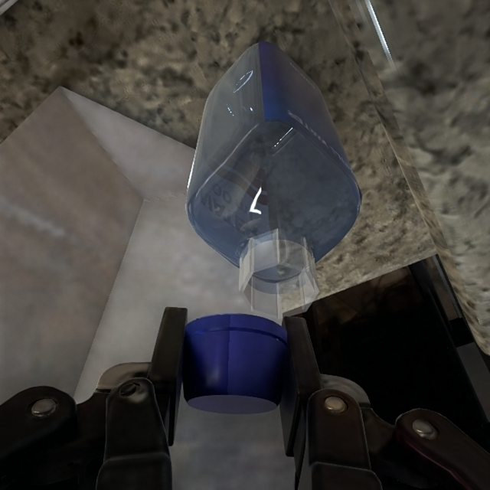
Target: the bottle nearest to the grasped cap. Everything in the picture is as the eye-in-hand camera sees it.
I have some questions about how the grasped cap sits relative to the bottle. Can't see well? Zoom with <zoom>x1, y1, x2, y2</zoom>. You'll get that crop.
<zoom>120, 190, 420, 490</zoom>
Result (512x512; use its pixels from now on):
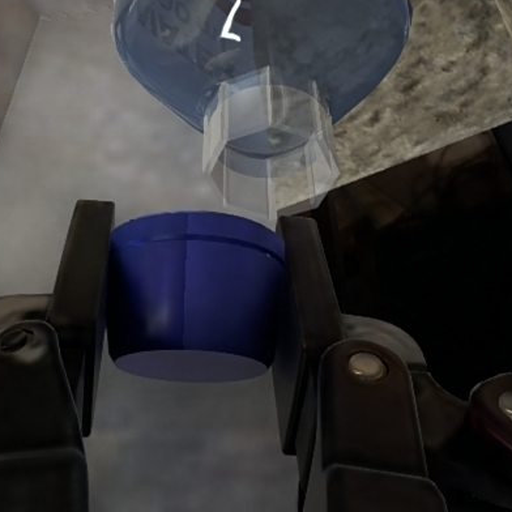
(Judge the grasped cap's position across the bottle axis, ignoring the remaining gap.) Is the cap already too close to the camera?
No
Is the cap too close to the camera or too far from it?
Too far
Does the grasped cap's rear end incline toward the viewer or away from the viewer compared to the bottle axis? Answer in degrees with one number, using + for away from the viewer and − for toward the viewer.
20.5
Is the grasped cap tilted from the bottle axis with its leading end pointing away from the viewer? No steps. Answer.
no
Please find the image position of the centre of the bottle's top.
(271,174)
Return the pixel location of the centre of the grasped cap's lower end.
(196,241)
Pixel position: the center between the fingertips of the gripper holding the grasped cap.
(192,254)
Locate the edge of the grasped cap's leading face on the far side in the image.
(201,270)
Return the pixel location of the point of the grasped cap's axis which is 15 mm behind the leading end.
(192,327)
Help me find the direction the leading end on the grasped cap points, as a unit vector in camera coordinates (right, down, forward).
[0.03, -0.85, 0.52]
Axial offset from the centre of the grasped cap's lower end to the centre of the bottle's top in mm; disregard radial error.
14.5 mm
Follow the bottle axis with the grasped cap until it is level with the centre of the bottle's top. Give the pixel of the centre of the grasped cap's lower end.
(199,184)
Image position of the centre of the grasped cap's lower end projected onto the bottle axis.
(274,231)
